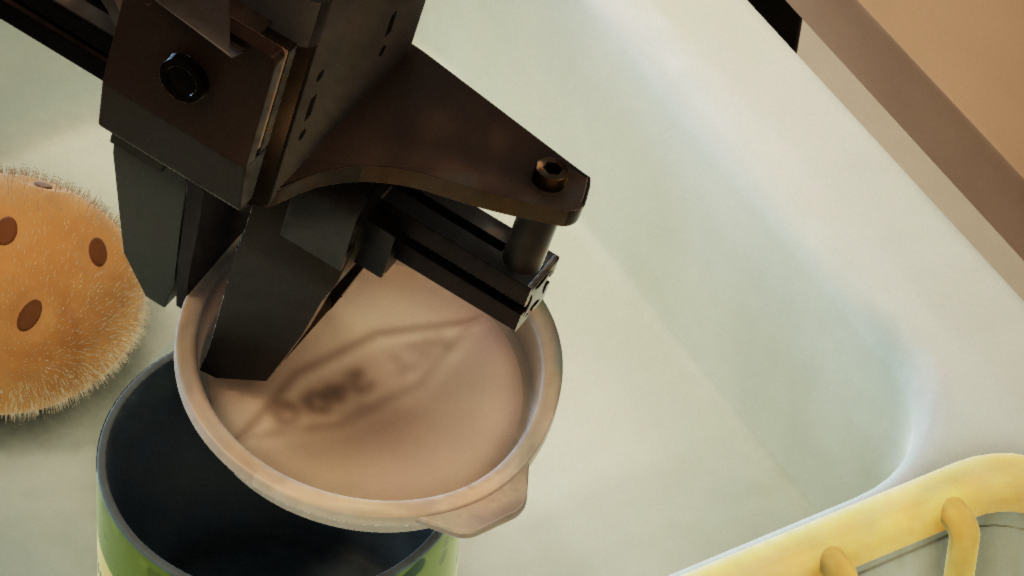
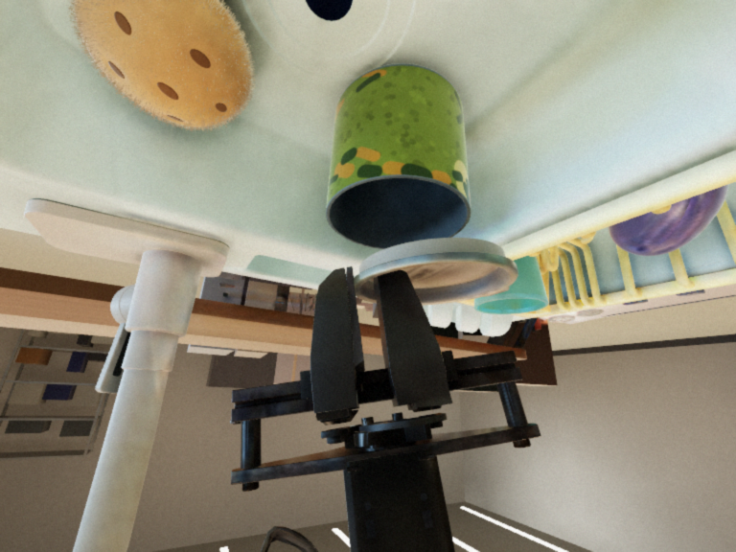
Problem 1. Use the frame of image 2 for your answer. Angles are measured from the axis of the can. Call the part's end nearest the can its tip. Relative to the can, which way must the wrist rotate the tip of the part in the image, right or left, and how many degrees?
Right, 4.6 degrees

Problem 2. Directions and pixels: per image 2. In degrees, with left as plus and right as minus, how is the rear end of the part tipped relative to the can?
-4.6°

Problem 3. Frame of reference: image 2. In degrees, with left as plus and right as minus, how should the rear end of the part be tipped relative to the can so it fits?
+4.6°

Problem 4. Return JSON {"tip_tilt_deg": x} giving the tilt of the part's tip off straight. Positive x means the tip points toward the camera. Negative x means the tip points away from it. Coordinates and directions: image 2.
{"tip_tilt_deg": 3.1}

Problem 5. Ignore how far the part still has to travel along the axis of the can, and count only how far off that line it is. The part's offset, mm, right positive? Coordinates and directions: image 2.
14 mm

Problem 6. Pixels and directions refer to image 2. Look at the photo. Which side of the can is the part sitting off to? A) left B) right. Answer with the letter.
B

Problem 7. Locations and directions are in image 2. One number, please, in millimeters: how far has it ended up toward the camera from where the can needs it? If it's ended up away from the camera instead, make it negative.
+1 mm

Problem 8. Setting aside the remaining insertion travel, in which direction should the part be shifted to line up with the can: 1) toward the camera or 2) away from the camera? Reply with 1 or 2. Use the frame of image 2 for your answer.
2

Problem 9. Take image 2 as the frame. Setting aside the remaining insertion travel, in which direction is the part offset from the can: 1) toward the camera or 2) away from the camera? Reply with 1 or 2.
1
